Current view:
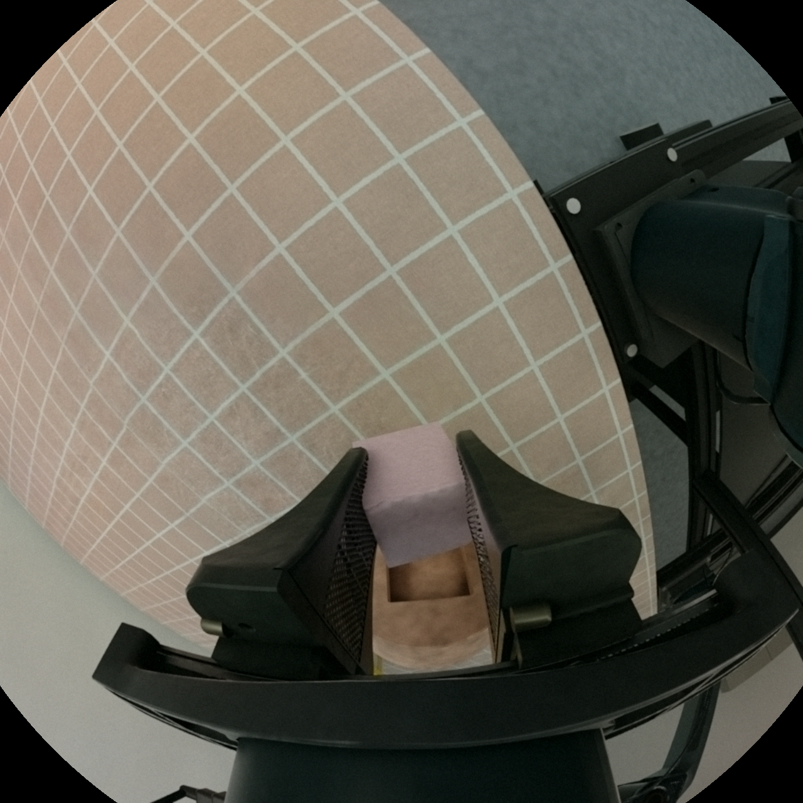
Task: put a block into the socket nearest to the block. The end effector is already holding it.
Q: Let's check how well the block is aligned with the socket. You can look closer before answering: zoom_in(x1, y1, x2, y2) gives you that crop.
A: zoom_in(320, 450, 540, 670)
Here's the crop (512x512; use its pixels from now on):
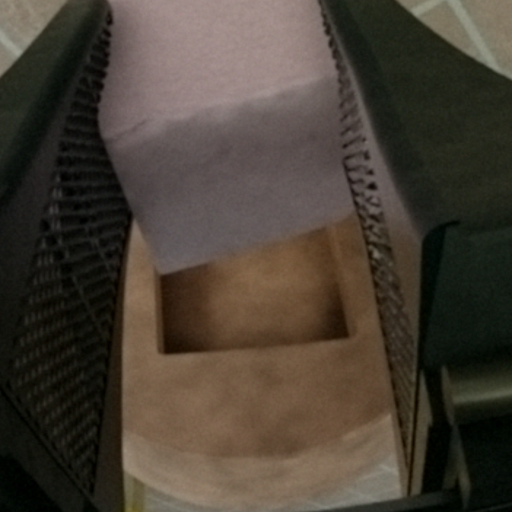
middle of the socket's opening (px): (246, 264)
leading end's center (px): (236, 168)
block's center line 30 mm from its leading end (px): (202, 30)
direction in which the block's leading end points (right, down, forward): [0.20, 0.87, 0.45]
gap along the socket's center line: 29 mm
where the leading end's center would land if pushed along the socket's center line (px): (245, 264)
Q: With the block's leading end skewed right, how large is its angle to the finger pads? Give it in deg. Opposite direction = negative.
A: 1
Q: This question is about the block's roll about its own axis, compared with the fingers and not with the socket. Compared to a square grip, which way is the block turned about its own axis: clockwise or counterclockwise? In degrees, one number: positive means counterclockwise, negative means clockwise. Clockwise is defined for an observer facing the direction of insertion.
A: 11
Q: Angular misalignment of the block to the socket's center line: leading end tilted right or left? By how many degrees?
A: right, 6°
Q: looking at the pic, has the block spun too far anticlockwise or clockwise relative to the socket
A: anticlockwise
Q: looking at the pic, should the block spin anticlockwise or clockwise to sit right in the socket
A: clockwise
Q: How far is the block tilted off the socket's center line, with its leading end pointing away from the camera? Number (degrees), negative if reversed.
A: -1
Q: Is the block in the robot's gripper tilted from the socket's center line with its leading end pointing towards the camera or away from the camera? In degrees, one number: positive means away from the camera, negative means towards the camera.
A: -1
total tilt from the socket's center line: 6°
